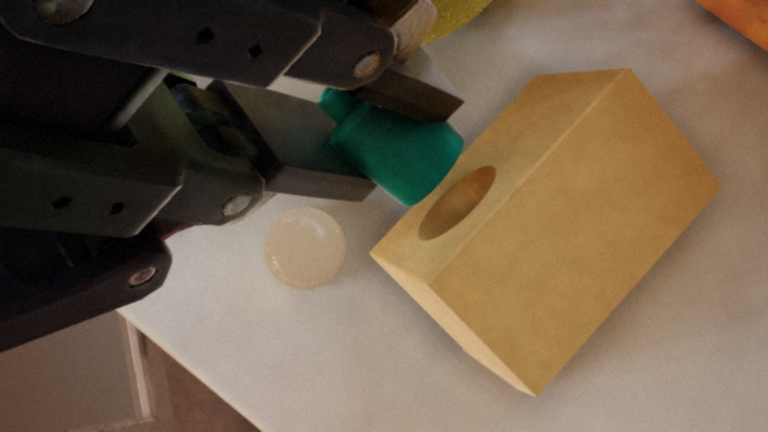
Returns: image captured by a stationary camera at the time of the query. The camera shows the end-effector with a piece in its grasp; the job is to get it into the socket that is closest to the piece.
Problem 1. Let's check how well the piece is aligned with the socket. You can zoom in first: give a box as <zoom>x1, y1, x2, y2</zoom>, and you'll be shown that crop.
<zoom>290, 50, 550, 310</zoom>
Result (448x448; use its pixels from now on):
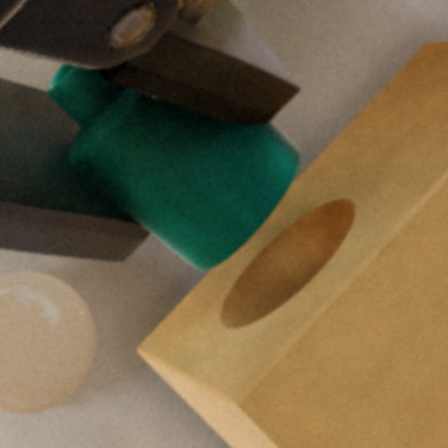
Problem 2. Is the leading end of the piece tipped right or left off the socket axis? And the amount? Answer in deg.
Right, 5°
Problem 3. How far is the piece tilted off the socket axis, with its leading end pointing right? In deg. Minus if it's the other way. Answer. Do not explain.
5
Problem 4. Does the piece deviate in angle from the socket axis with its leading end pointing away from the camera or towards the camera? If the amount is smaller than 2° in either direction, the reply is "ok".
ok
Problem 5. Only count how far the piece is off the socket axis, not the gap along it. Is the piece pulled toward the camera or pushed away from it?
pushed
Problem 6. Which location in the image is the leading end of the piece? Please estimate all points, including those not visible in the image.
[250, 211]
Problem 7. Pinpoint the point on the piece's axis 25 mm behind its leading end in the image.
[90, 69]
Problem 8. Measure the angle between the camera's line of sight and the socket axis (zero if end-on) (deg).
70°
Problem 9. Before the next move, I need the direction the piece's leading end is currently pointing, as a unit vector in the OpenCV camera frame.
[0.73, 0.62, 0.27]
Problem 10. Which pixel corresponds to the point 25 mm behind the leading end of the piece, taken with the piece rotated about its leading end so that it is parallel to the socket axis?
[106, 54]
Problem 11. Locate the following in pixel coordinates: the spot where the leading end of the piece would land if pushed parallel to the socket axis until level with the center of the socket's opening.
[281, 244]
